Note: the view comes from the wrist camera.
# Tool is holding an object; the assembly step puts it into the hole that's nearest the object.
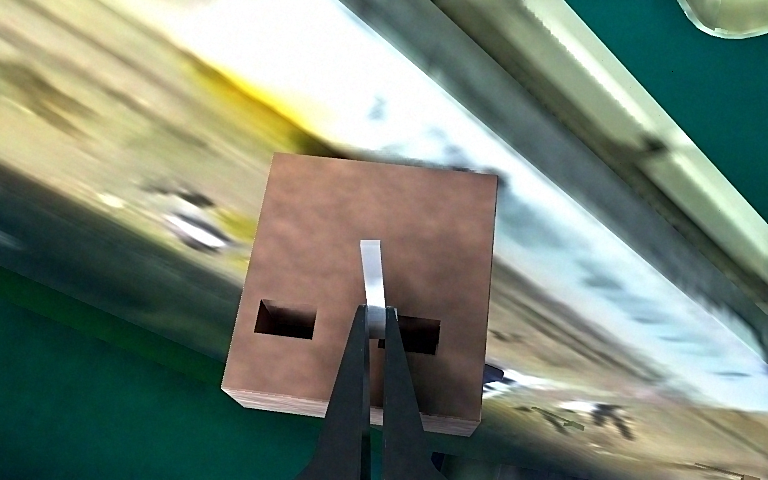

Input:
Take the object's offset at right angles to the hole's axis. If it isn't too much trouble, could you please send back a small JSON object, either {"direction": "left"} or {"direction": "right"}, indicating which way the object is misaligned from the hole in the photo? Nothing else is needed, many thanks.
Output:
{"direction": "left"}
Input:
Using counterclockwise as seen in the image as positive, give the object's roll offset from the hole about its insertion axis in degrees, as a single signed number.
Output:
6
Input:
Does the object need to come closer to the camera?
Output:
No.
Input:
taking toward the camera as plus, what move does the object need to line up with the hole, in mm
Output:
-0.7 mm
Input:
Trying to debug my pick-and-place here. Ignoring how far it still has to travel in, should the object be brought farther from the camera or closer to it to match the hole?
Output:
Farther
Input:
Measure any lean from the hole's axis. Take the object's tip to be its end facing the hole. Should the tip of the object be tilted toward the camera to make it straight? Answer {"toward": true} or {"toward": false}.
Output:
{"toward": false}
